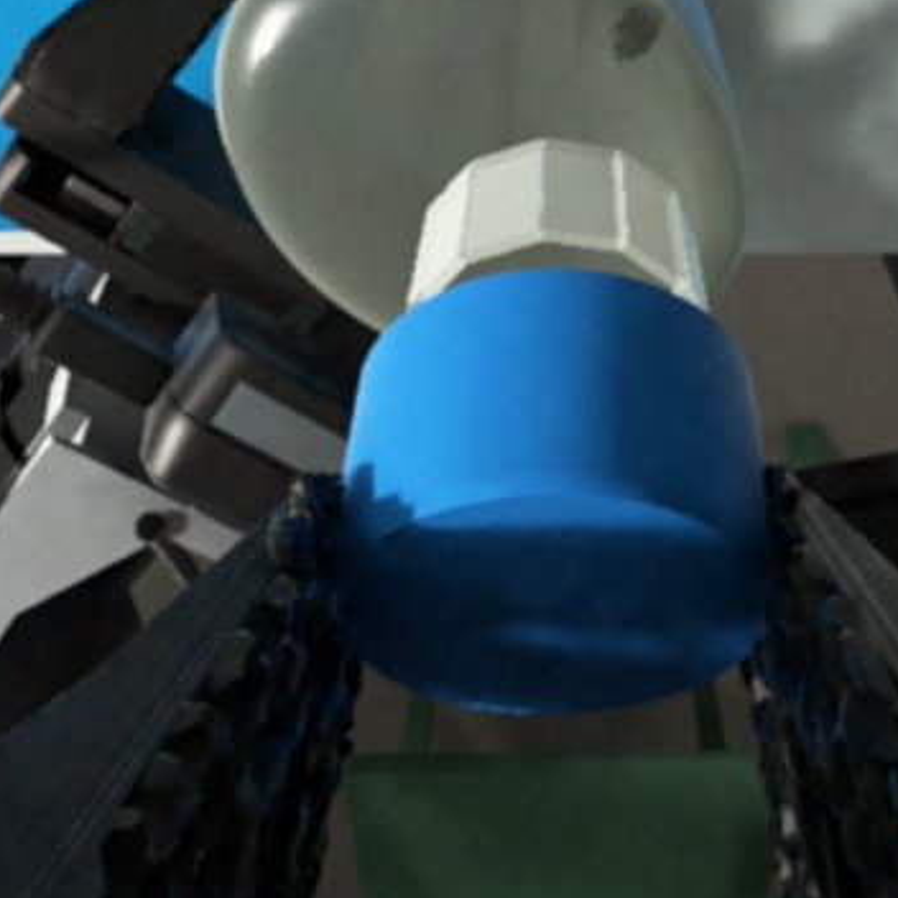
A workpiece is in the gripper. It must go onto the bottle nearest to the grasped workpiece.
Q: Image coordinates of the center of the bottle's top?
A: (556, 359)
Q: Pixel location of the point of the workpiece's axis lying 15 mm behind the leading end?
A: (556, 546)
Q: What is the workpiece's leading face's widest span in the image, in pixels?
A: 392
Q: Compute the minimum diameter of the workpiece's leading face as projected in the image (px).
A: 244
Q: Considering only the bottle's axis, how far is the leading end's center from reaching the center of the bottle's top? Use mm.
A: 6.6 mm
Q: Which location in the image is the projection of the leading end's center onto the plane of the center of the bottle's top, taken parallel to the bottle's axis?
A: (557, 360)
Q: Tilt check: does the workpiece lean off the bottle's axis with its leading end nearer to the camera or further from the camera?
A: nearer
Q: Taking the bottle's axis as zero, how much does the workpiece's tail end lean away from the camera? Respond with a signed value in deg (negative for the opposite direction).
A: 10
